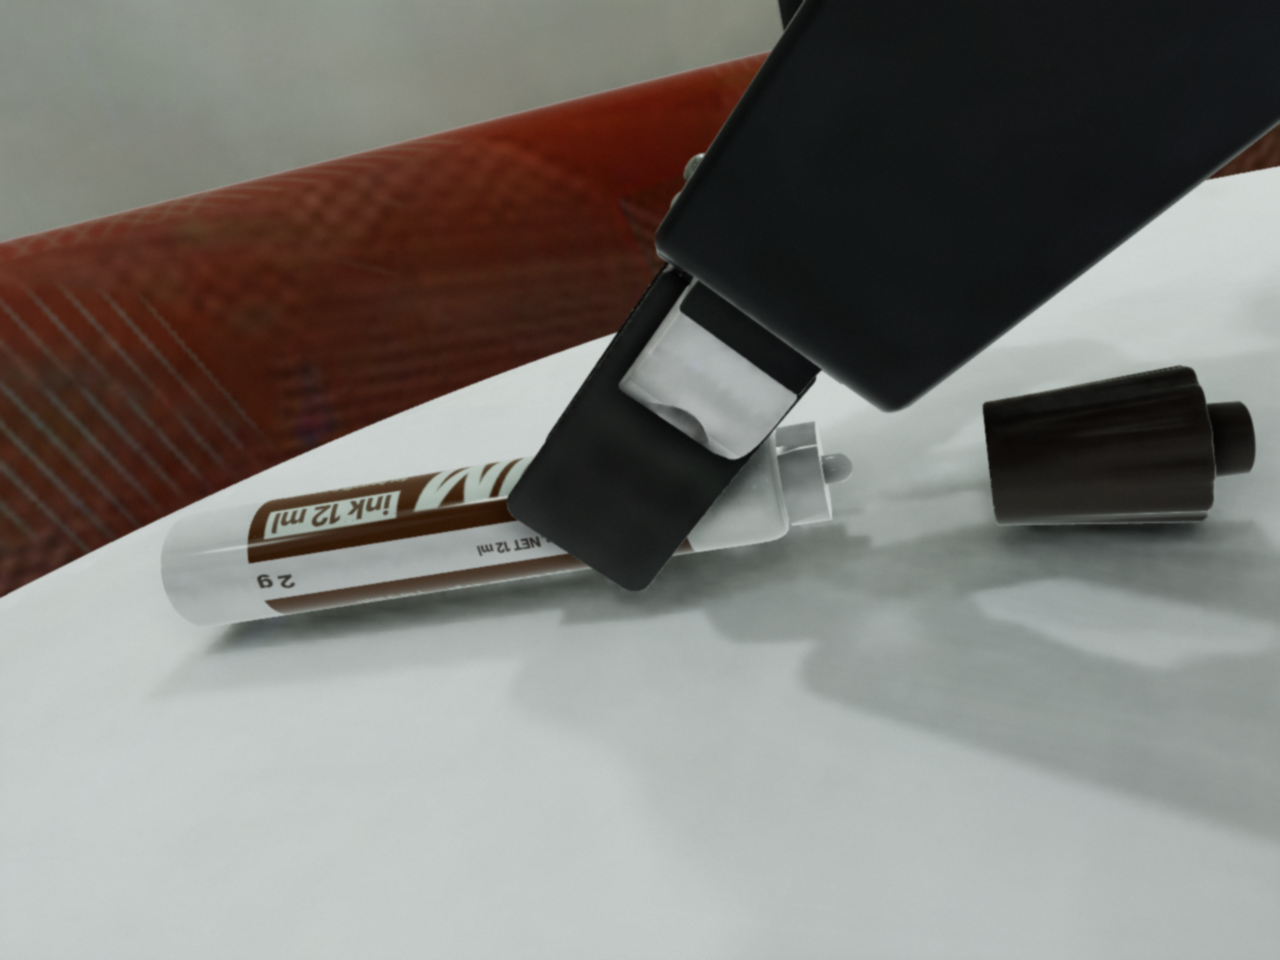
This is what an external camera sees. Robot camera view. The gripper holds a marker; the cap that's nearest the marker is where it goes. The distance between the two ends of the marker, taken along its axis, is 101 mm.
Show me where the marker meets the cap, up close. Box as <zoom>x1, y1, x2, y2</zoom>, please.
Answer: <zoom>680, 260, 1040, 620</zoom>
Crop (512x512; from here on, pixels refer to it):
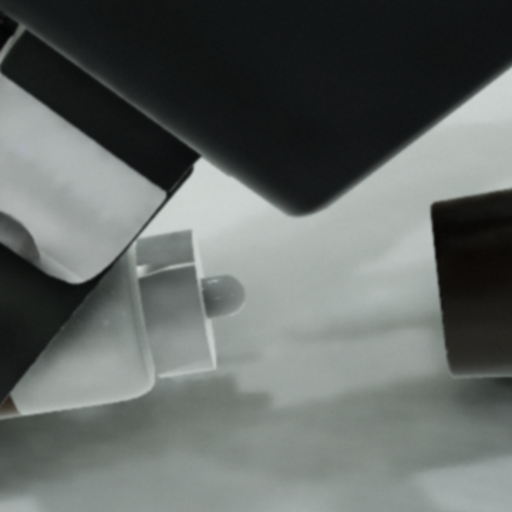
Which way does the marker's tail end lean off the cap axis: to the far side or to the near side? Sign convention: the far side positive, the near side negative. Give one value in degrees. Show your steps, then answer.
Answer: Leading end at [246, 291]
10 mm back along its center line: [139, 308]
If it were straight, that would be at [140, 303]
The difference has a component of 2.1 px to the near side
At about 2.05 px/mm, that's 2.1 / 2.05 = 1.0 mm
Its tail end leans asin(1.0 / 10) = 6° that way, so its leading end points to the far side
Final answer: -6
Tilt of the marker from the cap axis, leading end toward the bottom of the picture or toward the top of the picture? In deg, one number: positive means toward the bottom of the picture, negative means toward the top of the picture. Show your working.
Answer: Leading end at [246, 291]
10 mm back along its center line: [139, 308]
If it were straight, that would be at [140, 303]
The difference has a component of 5.5 px toward the bottom of the picture
At about 10.48 px/mm, that's 5.5 / 10.48 = 0.5 mm
Its tail end leans asin(0.5 / 10) = 3° that way, so its leading end points toward the top of the picture
Final answer: -3
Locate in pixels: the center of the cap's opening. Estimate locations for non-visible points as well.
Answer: [439, 290]
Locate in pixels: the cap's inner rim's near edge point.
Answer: [440, 290]
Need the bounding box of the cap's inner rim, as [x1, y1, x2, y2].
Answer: [430, 210, 448, 369]
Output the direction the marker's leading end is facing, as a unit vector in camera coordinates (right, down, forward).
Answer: [0.96, -0.16, -0.23]
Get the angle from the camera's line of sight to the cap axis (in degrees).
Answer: 89
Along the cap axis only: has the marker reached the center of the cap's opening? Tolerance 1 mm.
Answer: No
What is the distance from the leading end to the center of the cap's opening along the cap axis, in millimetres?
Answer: 16.9
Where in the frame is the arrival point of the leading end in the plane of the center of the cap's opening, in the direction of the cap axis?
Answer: [437, 270]
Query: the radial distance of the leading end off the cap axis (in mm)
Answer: 2.2
